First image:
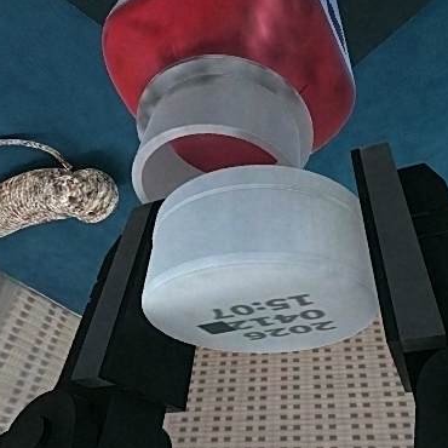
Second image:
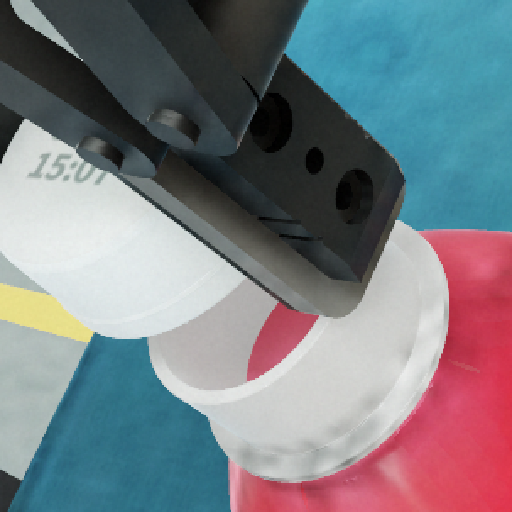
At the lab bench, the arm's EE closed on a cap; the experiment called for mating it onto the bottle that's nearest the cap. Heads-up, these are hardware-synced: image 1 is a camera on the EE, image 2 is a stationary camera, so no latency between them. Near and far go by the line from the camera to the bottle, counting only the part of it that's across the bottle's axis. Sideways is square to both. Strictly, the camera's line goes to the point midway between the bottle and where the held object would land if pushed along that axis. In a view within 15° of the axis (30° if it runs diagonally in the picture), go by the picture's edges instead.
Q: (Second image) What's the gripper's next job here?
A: Tilt the cap's tail end 3.8° down in the image, pivoting on its leading end. Shift the cap 3.1 mm down in the image and 9.5 mm toward the camera. Then guide it straight on.
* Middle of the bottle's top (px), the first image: (218, 193)
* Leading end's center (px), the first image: (263, 235)
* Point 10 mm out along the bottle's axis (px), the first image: (211, 232)
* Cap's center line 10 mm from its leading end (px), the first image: (263, 282)
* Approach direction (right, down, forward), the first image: [0.01, -0.76, 0.65]
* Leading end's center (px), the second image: (184, 208)
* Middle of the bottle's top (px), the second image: (244, 284)
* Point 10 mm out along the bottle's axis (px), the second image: (196, 248)
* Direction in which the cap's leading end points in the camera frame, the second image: [0.58, 0.55, 0.60]
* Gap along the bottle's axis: 8.3 mm
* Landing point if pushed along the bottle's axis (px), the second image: (223, 238)
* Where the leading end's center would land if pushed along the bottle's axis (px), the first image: (265, 203)
